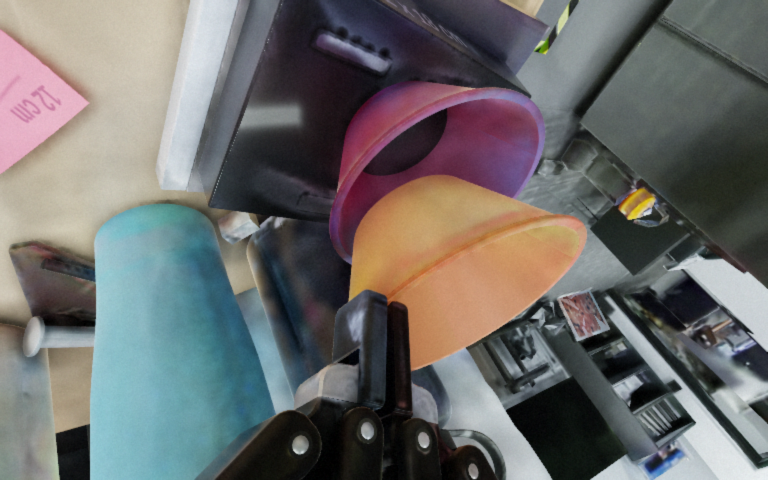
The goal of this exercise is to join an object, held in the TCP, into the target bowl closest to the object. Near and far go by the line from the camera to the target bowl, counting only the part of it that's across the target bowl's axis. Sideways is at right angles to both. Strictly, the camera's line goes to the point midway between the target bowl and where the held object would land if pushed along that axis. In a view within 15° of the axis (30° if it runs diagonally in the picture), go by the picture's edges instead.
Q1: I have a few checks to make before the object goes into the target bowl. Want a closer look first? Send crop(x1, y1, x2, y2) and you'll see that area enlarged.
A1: crop(170, 0, 610, 440)
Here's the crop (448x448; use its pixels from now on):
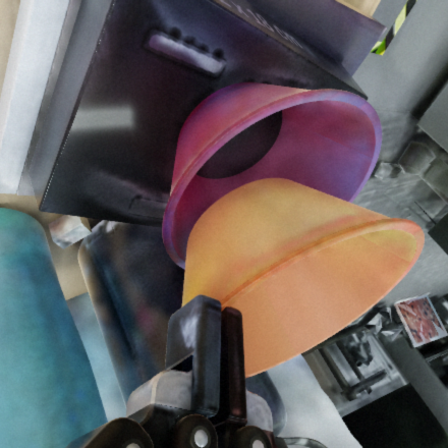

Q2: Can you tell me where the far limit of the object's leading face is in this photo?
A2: [262, 245]

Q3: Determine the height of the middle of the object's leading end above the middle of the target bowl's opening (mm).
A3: 1.1 mm

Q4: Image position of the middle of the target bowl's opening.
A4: [276, 200]

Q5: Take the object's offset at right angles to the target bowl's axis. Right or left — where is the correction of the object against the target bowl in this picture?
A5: Right

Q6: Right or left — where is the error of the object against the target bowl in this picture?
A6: Left

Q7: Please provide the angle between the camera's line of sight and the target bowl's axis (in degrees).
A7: 57°

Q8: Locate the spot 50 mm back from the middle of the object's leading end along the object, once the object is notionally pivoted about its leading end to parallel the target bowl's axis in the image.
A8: [295, 304]

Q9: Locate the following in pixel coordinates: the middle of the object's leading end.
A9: [244, 223]

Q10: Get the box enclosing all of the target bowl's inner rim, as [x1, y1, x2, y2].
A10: [172, 101, 374, 270]

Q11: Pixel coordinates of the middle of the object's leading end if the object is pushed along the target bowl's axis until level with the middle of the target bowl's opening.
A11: [243, 221]

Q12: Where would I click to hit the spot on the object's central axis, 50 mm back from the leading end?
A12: [295, 305]
